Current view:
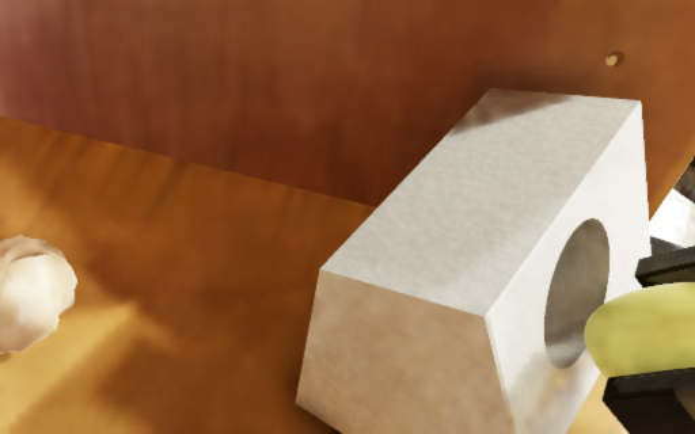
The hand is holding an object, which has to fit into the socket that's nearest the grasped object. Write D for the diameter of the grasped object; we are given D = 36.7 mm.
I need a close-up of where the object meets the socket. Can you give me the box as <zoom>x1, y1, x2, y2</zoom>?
<zoom>295, 34, 695, 434</zoom>
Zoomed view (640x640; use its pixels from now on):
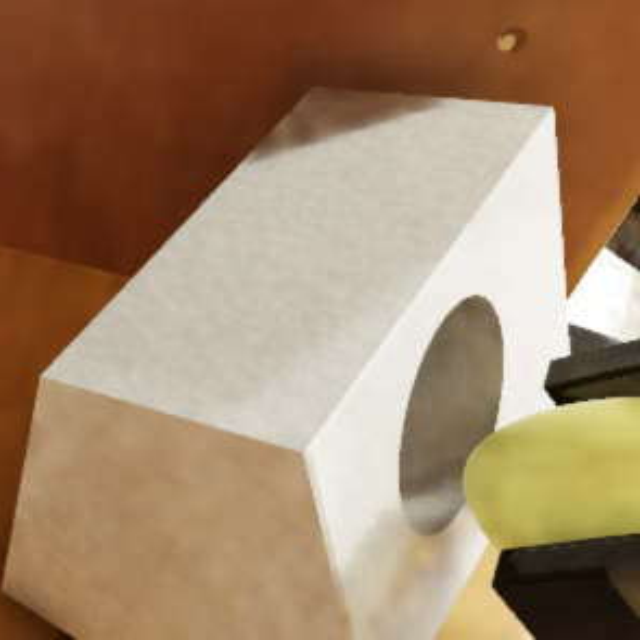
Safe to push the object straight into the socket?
Not yet. Move the object 7.7 mm up in the image and 10.3 mm toward the camera. Then guide it straight in.
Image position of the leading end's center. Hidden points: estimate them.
[467, 469]
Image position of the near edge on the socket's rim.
[407, 402]
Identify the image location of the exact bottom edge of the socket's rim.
[424, 537]
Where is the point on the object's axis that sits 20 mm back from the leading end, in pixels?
[593, 503]
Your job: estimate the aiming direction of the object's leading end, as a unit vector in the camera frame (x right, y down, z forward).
[-0.77, -0.17, 0.61]
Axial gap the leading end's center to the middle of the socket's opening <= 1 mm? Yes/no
yes
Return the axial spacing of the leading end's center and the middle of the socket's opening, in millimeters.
0.2 mm
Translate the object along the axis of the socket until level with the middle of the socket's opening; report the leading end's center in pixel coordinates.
[465, 469]
